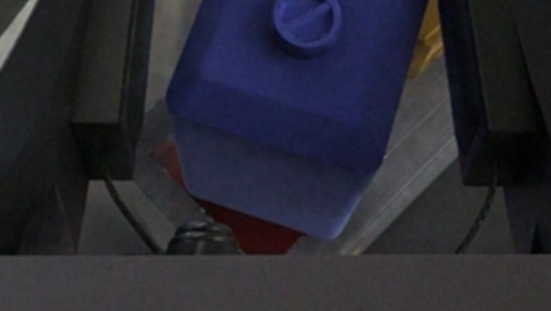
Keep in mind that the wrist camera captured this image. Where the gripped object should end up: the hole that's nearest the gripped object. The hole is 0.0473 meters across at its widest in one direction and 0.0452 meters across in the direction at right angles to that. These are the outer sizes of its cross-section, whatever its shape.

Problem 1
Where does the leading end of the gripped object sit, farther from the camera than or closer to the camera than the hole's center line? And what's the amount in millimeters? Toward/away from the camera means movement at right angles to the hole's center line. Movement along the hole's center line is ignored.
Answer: farther, 2 mm
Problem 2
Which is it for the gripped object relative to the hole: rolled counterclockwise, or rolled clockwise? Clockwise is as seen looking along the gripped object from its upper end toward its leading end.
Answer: counterclockwise
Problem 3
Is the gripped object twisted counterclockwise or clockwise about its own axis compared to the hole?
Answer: counterclockwise
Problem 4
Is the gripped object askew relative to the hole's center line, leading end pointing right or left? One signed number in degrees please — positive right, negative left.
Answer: -1
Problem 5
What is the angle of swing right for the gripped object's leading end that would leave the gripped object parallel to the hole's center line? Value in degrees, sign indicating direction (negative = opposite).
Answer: +1
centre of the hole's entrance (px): [268, 154]
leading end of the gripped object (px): [284, 138]
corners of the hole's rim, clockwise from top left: [149, 153], [273, 44], [387, 154], [263, 275]
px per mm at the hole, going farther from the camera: 3.5
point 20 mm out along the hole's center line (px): [270, 133]
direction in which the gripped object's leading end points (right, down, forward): [-0.04, 0.36, 0.93]
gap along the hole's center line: 10 mm
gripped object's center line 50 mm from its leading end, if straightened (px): [294, 72]
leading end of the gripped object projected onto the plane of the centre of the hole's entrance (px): [283, 148]
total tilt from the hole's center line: 1 degree
